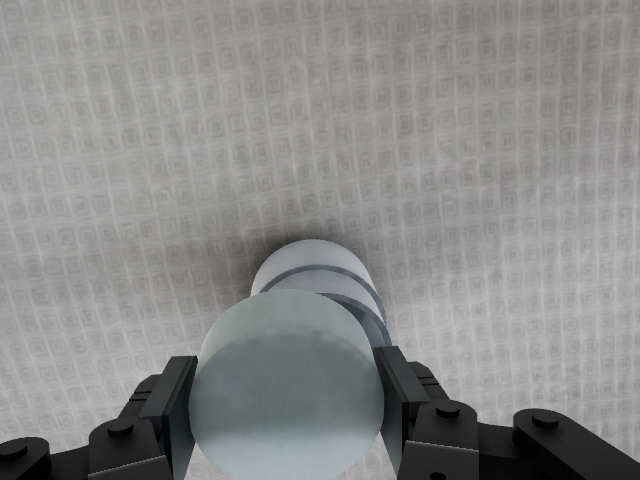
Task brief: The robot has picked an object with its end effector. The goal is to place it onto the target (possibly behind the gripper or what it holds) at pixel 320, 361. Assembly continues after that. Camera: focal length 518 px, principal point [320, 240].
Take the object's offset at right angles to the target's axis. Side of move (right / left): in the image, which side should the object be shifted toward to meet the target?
Right
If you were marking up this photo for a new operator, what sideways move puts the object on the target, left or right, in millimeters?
Right, 10 mm
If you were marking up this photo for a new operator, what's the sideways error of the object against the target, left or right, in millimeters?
Left, 10 mm
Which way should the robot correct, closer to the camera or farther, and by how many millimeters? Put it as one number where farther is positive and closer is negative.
+1 mm
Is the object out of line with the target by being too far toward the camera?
Yes
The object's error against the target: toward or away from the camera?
Toward
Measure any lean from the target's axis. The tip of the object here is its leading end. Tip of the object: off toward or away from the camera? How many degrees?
Toward, 5°
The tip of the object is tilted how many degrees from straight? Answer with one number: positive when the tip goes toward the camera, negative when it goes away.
+5°
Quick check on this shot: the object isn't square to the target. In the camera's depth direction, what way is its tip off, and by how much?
Toward the camera, 5°
